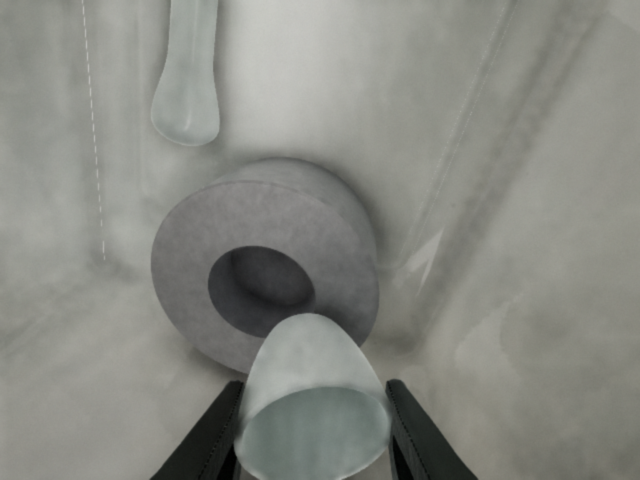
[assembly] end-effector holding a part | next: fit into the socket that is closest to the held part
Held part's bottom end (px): [304, 341]
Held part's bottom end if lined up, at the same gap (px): [256, 303]
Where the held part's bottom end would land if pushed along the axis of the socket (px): [306, 332]
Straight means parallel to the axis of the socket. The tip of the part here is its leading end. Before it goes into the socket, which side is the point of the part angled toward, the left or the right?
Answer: It's angled toward the left.
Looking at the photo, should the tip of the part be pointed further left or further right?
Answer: It should be pointed further right.
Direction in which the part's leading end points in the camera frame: [-0.14, -0.42, 0.90]
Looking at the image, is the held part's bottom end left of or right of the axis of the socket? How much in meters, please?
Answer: 0.022 m right
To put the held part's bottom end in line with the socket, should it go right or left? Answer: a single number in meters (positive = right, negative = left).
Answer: -0.022
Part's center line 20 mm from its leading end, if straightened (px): [293, 385]
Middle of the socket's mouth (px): [261, 295]
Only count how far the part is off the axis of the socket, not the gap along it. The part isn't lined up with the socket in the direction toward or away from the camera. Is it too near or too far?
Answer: Too far
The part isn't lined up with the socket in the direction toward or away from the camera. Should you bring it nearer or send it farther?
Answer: Nearer
